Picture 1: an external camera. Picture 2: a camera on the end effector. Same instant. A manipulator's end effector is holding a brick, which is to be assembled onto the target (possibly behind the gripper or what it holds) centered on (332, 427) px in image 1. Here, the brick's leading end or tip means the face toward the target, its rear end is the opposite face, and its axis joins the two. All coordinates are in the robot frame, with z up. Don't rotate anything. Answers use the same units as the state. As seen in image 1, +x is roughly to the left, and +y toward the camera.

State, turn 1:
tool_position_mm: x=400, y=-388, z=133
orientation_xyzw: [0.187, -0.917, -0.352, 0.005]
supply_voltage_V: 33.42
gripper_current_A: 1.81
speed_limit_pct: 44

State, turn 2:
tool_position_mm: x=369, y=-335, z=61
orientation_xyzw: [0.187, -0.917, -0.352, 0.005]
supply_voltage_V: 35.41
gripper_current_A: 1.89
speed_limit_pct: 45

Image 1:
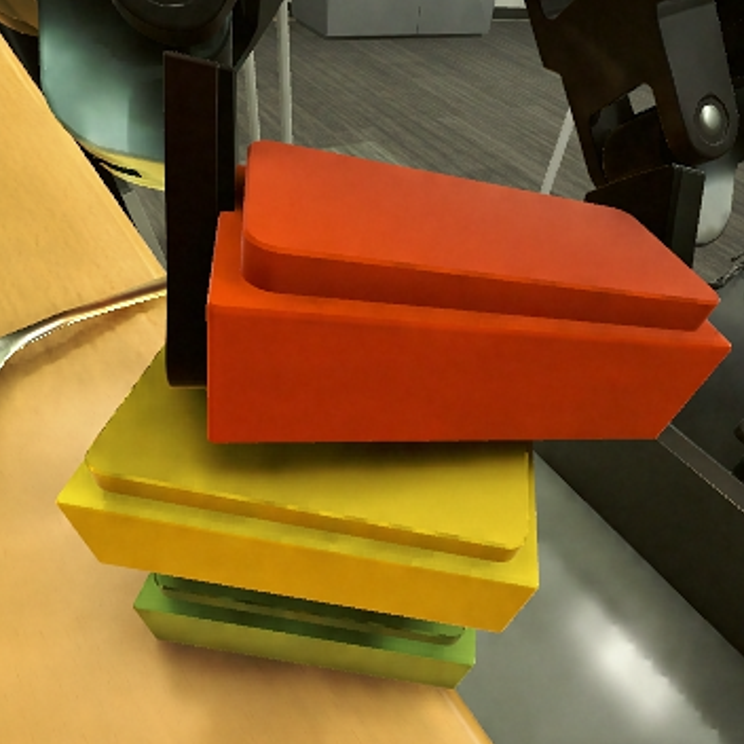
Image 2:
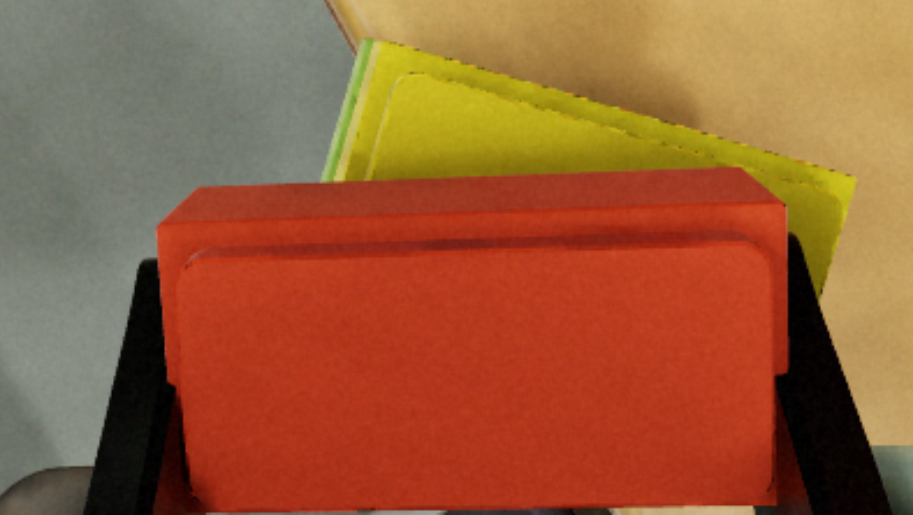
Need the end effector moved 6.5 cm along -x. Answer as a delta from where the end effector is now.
x=-65, y=0, z=0
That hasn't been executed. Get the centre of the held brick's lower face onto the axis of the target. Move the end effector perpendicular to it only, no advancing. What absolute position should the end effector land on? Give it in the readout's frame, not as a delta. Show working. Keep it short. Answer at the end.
Now at x=369, y=-335, z=61
Move by x=14, y=12, z=0
x: 369 + 14 = 383
y: -335 + 12 = -323
z: 61 + 0 = 61
Answer: x=383, y=-323, z=61
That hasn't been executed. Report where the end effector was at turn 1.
x=400, y=-388, z=133
